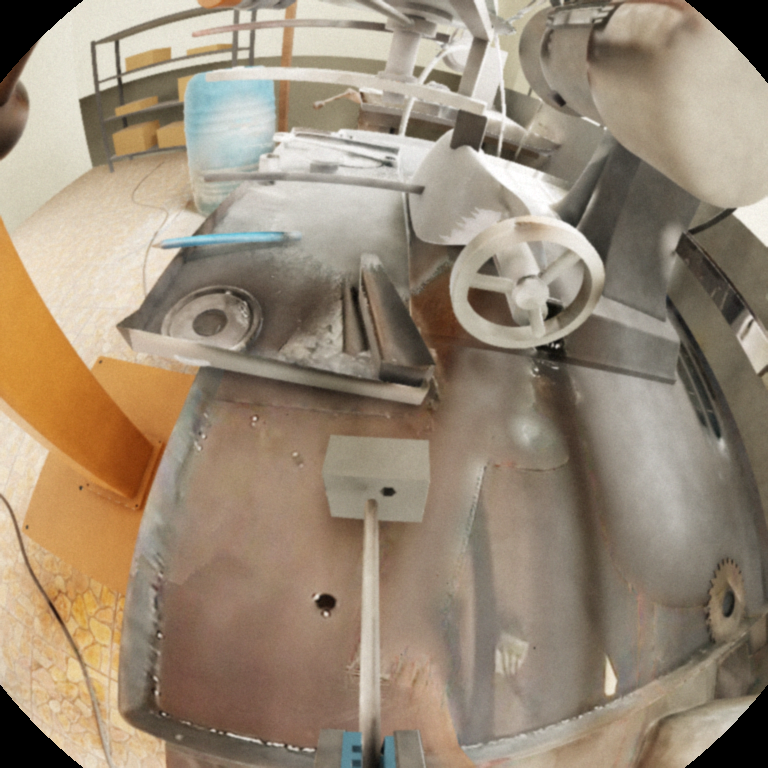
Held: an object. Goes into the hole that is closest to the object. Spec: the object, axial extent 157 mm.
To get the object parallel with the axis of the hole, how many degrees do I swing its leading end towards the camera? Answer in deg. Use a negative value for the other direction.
11
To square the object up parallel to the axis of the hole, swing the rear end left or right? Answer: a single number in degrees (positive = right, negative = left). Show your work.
Leading end at (371,503)
50 mm back along its center line: (370,614)
If it were straight, that would be at (358,621)
The difference has a component of 10.9 px right
At about 3.09 px/mm, that's 10.9 / 3.09 = 3.5 mm
Its rear end leans asin(3.5 / 50) = 4° that way, so its leading end points left
=> -4
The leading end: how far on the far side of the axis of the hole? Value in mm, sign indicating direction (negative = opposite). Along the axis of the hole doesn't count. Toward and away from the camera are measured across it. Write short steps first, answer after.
Leading end at (371,503), hole at (387,491)
Gap along the axis ≈ 8.6 mm
Pushed straight in, it lands at (373,486)
Its miss has a component of 4.1 px towards the camera
Scale that way ≈ 1.28 px/mm
Offset = 4.1 / 1.28 = 3.2 mm
=> -3.2
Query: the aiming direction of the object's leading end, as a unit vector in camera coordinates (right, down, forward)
[-0.02, -0.45, 0.89]
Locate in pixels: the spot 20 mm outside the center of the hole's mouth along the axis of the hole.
(385,532)
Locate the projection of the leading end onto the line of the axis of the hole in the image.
(386,508)
